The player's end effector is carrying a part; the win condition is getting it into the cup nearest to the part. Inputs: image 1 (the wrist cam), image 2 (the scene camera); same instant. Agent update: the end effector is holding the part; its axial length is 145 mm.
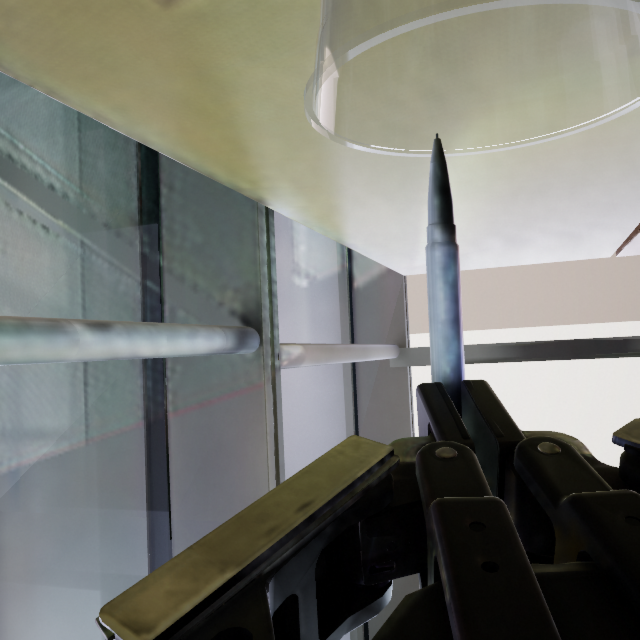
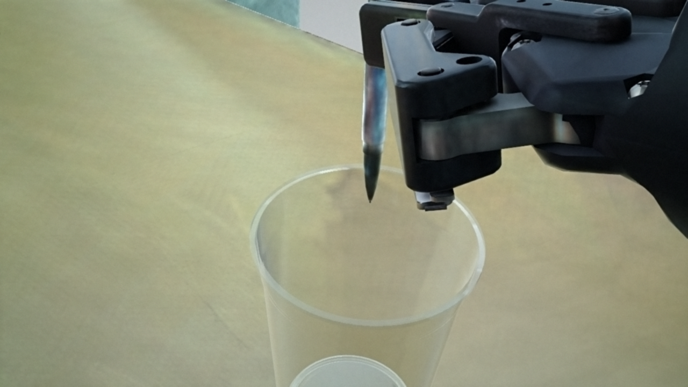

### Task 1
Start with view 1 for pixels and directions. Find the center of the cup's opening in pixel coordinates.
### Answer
[484, 99]
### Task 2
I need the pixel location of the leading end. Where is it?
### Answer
[436, 133]
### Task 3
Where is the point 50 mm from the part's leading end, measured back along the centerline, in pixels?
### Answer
[444, 318]
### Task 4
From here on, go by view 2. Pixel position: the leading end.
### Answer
[370, 202]
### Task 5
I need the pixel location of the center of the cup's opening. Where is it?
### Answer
[367, 236]
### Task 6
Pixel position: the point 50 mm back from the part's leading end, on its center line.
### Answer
[376, 93]
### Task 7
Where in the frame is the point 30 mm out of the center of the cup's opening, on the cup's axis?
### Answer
[374, 176]
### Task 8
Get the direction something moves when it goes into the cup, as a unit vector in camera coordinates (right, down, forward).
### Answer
[-0.06, 0.76, 0.65]
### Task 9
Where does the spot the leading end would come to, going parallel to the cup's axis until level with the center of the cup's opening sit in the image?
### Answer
[369, 210]
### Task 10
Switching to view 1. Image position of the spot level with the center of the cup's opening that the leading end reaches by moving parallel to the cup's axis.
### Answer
[435, 118]
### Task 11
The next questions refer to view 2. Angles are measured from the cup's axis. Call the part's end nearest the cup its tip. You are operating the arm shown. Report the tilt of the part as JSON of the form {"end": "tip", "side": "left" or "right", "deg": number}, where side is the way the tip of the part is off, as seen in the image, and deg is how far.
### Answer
{"end": "tip", "side": "right", "deg": 2}
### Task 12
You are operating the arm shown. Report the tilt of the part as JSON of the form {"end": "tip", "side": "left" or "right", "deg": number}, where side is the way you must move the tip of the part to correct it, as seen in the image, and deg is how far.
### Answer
{"end": "tip", "side": "left", "deg": 2}
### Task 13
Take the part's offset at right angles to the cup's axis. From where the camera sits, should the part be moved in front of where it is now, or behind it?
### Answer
in front
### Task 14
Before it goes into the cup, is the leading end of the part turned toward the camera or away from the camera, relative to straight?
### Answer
toward
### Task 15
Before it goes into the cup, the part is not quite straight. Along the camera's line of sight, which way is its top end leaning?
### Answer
Away from the camera
